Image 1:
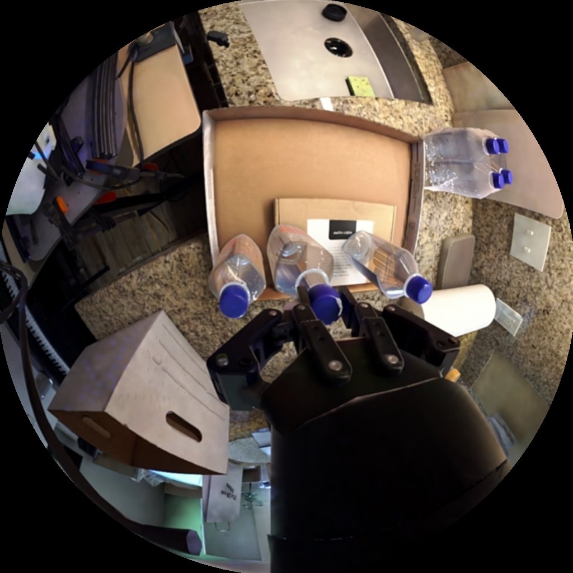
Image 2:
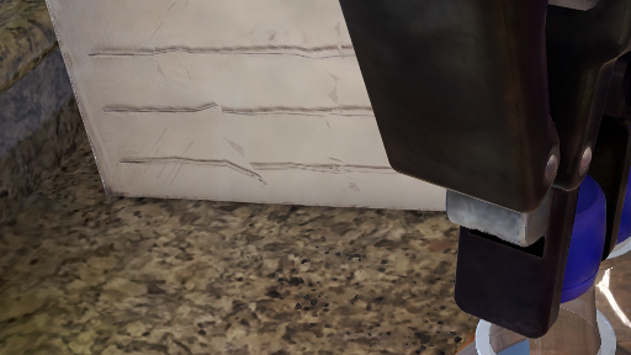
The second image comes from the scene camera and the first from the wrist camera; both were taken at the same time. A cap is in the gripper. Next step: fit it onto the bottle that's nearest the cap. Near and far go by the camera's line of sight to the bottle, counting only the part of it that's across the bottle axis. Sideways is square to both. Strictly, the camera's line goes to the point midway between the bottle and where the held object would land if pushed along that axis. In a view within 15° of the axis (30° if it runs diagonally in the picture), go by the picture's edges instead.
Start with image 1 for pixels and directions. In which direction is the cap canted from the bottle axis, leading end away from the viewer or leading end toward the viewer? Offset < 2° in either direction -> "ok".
Away
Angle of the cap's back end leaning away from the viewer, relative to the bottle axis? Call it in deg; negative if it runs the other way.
-8
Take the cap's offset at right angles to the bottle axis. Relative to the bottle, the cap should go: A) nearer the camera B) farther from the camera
A
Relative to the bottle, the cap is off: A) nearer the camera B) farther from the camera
B
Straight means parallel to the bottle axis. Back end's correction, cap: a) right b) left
a
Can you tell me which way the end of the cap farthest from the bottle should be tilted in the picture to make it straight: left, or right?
Right
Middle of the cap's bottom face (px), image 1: (321, 299)
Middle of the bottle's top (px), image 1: (317, 294)
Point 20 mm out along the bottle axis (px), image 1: (325, 306)
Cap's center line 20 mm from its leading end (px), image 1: (326, 310)
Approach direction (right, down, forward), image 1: [-0.16, -0.45, 0.88]
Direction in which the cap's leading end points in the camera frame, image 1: [-0.04, -0.38, 0.93]
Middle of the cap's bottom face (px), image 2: (529, 266)
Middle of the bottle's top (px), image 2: (542, 280)
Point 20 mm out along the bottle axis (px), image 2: (540, 211)
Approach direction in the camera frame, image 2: [0.16, 0.82, 0.55]
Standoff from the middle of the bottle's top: 4.5 mm
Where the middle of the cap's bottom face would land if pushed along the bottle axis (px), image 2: (530, 281)
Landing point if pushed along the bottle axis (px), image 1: (319, 296)
